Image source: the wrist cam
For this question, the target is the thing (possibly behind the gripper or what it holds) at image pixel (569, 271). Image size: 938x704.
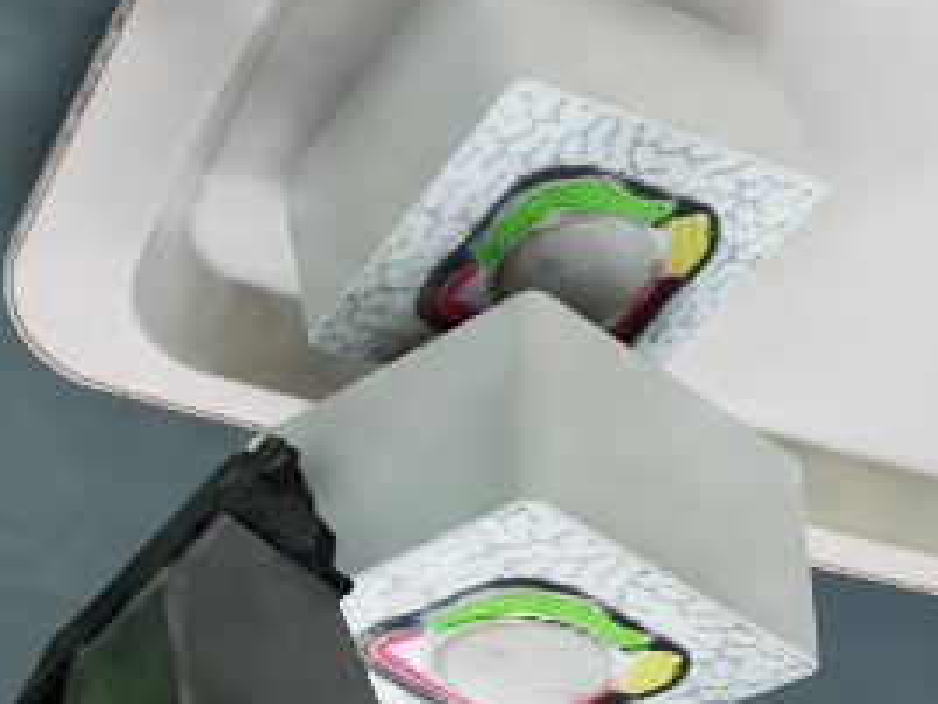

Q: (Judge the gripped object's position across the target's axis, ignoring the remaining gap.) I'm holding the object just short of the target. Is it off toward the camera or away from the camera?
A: It's off away from the camera.

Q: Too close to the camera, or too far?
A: Too far.

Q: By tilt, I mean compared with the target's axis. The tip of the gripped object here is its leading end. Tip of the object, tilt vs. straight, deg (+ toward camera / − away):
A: 2°

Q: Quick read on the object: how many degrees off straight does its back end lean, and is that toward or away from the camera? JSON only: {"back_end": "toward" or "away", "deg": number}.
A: {"back_end": "away", "deg": 2}

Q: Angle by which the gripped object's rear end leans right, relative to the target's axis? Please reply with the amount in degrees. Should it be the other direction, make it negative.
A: -14

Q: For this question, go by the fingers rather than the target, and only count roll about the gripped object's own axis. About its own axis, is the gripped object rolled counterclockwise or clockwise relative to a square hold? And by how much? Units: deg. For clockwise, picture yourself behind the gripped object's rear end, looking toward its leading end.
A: Clockwise, 5°

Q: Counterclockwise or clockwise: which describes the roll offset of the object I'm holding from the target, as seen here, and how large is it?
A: Clockwise, 12°.

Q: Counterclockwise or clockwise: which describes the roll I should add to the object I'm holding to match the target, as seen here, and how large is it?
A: Counterclockwise, 12°.
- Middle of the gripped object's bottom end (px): (521, 447)
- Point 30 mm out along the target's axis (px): (657, 539)
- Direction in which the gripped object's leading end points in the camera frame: [0.06, -0.74, 0.67]
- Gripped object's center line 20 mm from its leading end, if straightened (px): (574, 634)
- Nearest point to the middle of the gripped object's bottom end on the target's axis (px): (599, 362)
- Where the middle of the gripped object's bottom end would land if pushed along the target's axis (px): (496, 356)
